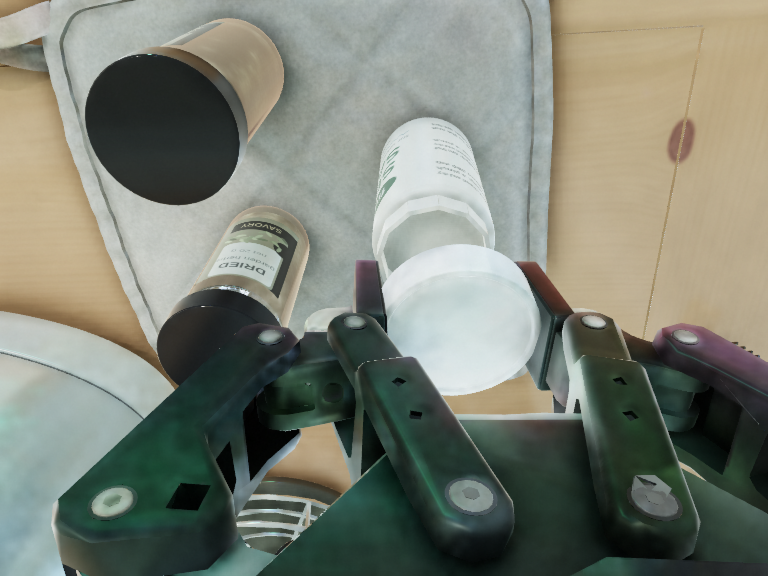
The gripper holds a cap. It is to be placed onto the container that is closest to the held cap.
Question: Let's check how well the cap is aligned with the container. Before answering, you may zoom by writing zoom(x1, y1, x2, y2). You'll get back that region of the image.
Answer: zoom(270, 100, 580, 410)
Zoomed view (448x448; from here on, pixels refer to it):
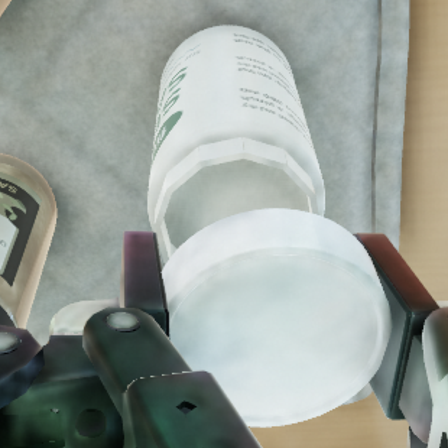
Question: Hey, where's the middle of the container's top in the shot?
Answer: (237,229)
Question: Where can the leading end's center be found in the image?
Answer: (264,302)
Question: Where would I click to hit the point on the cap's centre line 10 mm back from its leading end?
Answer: (272,337)
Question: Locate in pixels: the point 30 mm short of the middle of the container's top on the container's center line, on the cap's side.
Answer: (245,307)
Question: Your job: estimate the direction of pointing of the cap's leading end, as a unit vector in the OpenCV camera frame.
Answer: [-0.05, -0.58, 0.81]
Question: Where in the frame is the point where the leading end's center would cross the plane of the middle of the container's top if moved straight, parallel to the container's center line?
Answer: (254,227)
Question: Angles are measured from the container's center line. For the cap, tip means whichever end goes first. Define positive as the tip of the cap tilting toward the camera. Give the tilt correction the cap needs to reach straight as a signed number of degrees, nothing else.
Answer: -5
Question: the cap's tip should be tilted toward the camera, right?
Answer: no
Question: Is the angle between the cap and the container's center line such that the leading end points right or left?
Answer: left
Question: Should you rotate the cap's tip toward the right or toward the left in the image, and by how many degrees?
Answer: Toward the right, 3°
